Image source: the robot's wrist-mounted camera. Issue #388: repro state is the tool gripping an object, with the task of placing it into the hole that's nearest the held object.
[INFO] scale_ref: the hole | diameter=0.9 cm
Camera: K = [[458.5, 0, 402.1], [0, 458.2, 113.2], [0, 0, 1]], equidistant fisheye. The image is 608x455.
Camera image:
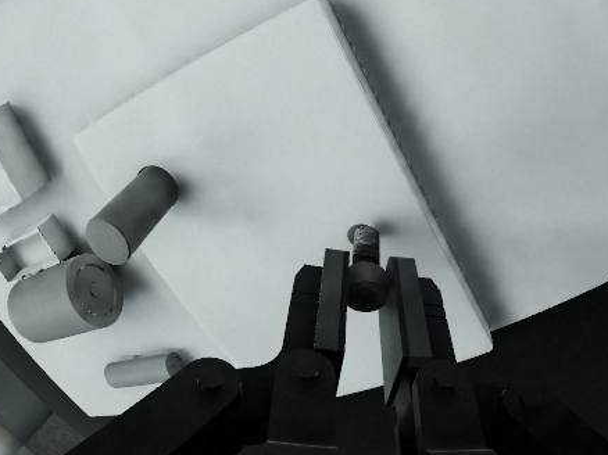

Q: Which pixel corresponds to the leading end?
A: (366, 235)

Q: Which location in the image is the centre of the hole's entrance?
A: (361, 235)

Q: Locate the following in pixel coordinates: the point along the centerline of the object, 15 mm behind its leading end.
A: (365, 265)

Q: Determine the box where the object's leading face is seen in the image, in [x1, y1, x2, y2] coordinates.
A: [354, 224, 379, 244]

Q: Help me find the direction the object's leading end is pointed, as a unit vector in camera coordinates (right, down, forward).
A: [-0.05, -0.38, 0.92]

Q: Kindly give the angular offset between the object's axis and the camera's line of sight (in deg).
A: 38°

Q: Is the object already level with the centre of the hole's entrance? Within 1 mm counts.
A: no

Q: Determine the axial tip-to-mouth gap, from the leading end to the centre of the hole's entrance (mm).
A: 4.6 mm

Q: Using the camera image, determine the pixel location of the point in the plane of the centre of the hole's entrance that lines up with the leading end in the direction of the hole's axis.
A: (367, 227)

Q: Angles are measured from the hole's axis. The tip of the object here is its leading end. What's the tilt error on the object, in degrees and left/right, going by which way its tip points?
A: 2° left

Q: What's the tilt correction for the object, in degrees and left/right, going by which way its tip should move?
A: 2° right

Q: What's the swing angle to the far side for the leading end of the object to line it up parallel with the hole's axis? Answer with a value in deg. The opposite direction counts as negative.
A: 5

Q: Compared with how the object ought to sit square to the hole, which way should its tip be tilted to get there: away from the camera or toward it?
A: Away from the camera

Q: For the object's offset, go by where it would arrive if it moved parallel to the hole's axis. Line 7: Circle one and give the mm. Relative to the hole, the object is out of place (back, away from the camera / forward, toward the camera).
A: Forward, toward the camera, 3.5 mm

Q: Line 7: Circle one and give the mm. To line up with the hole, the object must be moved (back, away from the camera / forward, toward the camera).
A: Back, away from the camera, 3.5 mm
